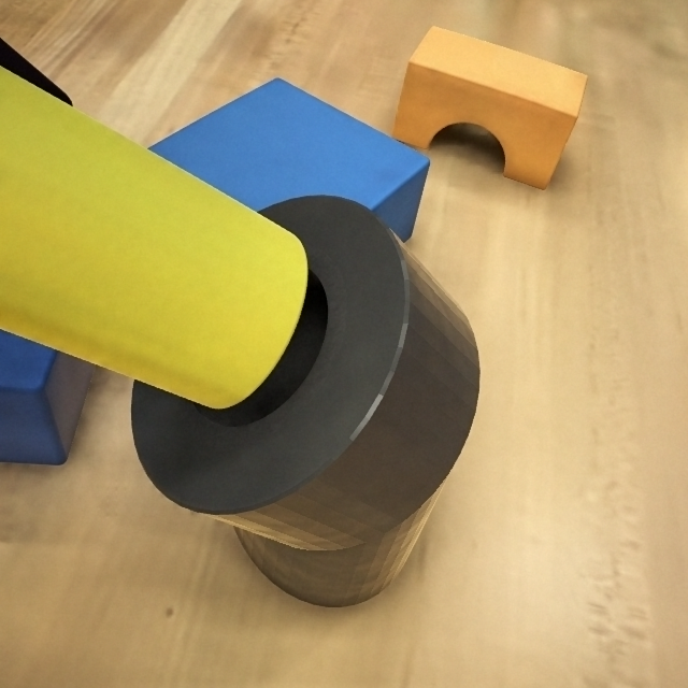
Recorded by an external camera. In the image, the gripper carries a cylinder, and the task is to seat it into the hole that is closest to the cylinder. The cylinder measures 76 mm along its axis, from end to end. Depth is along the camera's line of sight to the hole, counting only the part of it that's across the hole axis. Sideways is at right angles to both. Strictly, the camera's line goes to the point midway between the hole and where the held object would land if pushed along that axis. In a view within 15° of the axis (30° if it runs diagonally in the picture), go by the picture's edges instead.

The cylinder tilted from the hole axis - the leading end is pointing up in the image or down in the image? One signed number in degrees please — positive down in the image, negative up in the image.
-8
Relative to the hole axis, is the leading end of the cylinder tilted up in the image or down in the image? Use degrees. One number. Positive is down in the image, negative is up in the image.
-8
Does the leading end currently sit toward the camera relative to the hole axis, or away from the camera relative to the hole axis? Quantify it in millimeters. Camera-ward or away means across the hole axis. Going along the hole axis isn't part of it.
7.1 mm toward
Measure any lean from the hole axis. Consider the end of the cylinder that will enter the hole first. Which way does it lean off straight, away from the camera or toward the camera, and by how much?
Toward the camera, 12°
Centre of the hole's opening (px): (254, 340)
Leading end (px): (250, 319)
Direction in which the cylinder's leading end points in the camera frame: [0.73, 0.37, 0.57]
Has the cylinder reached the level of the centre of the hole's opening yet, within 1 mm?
No
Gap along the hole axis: 10.4 mm
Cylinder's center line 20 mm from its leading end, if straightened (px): (180, 270)
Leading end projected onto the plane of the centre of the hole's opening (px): (280, 341)
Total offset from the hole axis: 7.8 mm
